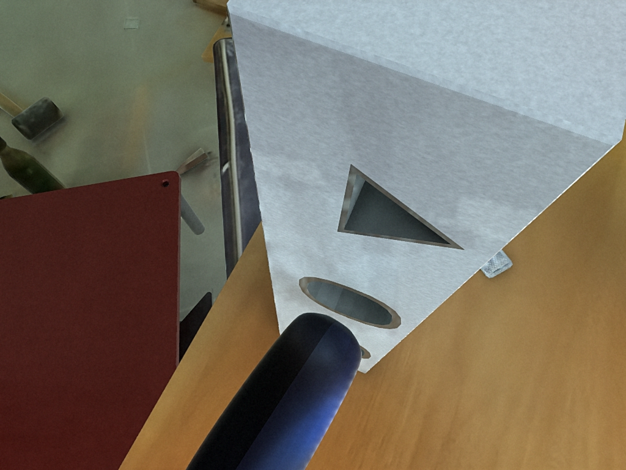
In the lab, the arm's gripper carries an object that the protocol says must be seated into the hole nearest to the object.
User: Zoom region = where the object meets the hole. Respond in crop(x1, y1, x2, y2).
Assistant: crop(190, 160, 500, 470)
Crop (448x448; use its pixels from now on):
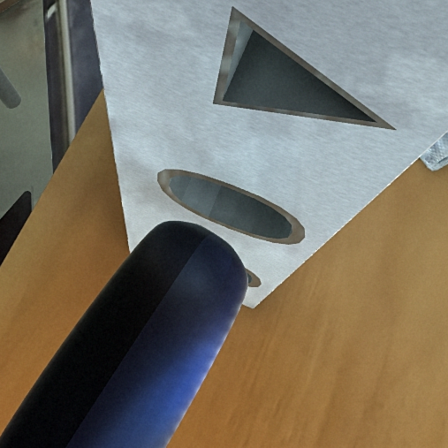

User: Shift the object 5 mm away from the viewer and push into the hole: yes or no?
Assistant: No. Swing the object's tail end 10° to the right, pivoting on its leading end. Then make that move, and slide it straight in.
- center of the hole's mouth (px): (229, 208)
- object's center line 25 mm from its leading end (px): (157, 326)
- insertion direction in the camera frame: [0.39, -0.84, 0.37]
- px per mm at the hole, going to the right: 3.9
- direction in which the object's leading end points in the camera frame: [0.54, -0.78, 0.31]

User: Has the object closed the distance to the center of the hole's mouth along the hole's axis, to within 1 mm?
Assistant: no
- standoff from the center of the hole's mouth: 10 mm
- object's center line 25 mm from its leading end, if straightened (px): (173, 335)
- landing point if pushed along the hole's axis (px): (227, 201)
